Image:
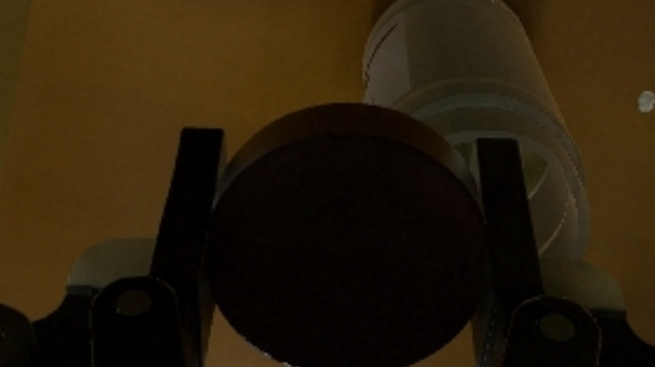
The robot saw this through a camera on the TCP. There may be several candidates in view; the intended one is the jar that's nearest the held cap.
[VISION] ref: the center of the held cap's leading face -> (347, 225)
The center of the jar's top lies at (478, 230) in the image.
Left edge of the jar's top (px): (368, 237)
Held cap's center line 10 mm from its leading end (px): (346, 258)
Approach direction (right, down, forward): [0.06, -0.43, 0.90]
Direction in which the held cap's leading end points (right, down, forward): [0.04, -0.45, 0.89]
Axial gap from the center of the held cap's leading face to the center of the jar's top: 11 mm
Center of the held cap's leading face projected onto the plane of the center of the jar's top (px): (348, 194)
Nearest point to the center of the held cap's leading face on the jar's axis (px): (484, 262)
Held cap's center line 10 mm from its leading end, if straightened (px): (345, 257)
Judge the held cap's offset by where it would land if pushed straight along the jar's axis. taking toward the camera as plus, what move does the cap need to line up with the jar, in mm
-9 mm
